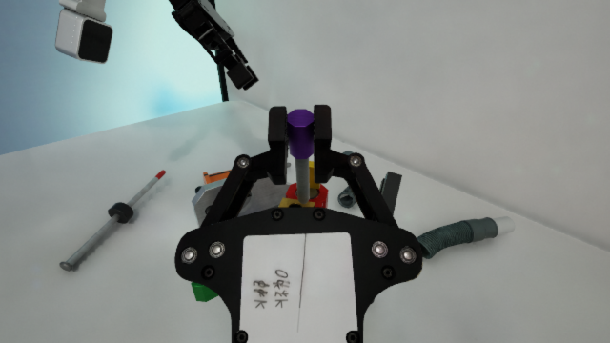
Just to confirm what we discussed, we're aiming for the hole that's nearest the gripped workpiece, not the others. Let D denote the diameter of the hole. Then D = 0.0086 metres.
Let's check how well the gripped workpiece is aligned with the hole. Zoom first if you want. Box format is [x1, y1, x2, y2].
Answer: [260, 140, 360, 240]
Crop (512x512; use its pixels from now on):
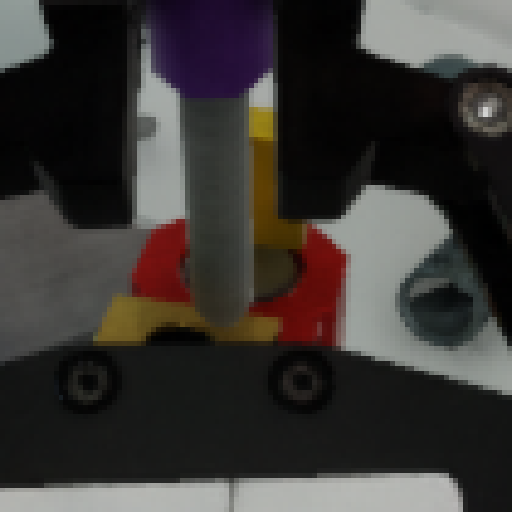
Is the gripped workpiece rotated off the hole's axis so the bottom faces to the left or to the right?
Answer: right
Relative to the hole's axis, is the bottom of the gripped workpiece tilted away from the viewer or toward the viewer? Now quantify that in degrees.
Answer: 20° away
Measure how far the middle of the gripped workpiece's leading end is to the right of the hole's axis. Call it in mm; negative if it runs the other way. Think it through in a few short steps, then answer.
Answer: Bottom at (222, 313), hole at (180, 346)
Gap along the axis ≈ 3.7 mm
Pushed straight in, it lands at (222, 335)
Its miss has a component of 41.6 px to the right
Scale that way ≈ 7.33 px/mm
Offset = 41.6 / 7.33 = 5.7 mm
Answer: 5.7
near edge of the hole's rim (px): (180, 367)
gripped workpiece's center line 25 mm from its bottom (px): (218, 204)
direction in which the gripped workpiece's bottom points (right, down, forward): [0.02, 0.62, 0.79]
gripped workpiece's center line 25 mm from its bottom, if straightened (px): (223, 156)
